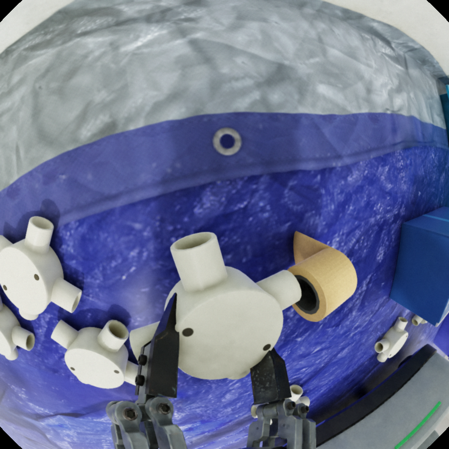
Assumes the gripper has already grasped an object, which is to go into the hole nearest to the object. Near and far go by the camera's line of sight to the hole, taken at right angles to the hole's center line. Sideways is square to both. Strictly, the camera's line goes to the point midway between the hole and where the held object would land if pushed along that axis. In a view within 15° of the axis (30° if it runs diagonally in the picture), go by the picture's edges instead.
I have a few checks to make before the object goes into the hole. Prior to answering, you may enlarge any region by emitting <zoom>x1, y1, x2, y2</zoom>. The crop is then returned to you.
<zoom>160, 200, 350, 390</zoom>
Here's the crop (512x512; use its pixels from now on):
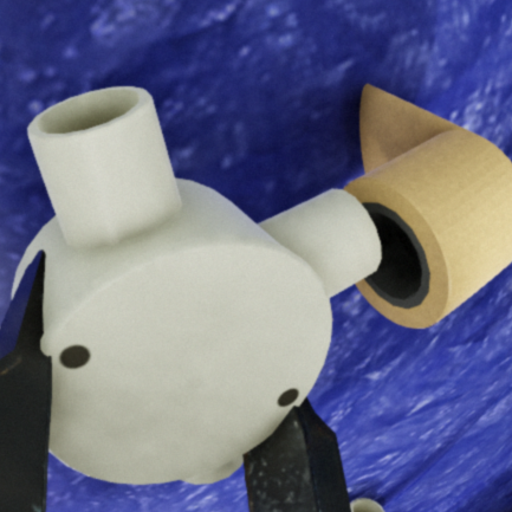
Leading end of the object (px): (352, 230)
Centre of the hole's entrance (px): (386, 256)
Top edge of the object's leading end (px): (330, 189)
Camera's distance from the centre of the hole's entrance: 15.0 cm
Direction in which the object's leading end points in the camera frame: [0.91, -0.31, 0.28]
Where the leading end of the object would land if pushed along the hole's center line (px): (364, 224)
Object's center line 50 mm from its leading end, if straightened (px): (180, 316)
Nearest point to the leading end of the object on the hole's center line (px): (374, 264)

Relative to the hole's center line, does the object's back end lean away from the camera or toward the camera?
Away

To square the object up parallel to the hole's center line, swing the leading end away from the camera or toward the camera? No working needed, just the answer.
Away

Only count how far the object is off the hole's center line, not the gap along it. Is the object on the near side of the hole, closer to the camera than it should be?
No

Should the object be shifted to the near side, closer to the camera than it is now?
Yes

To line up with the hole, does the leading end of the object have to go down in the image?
Yes

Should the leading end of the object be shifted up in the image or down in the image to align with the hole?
Down
